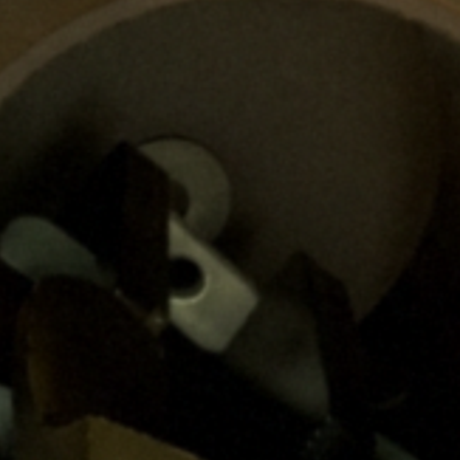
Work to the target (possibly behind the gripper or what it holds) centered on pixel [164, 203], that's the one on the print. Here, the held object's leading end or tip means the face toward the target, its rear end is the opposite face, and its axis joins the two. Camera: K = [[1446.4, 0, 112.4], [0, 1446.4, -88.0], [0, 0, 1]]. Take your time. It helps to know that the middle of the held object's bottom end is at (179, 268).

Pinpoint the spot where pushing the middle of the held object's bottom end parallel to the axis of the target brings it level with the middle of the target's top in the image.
(160, 183)
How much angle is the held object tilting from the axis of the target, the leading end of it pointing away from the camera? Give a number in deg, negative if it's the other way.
0.0
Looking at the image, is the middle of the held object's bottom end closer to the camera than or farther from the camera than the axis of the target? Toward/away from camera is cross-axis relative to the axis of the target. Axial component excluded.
Closer
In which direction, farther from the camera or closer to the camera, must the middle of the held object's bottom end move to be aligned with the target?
Farther
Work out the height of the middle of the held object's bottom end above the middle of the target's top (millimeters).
28.8
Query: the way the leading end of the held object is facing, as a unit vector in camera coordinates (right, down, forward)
[-0.05, -0.18, 0.98]
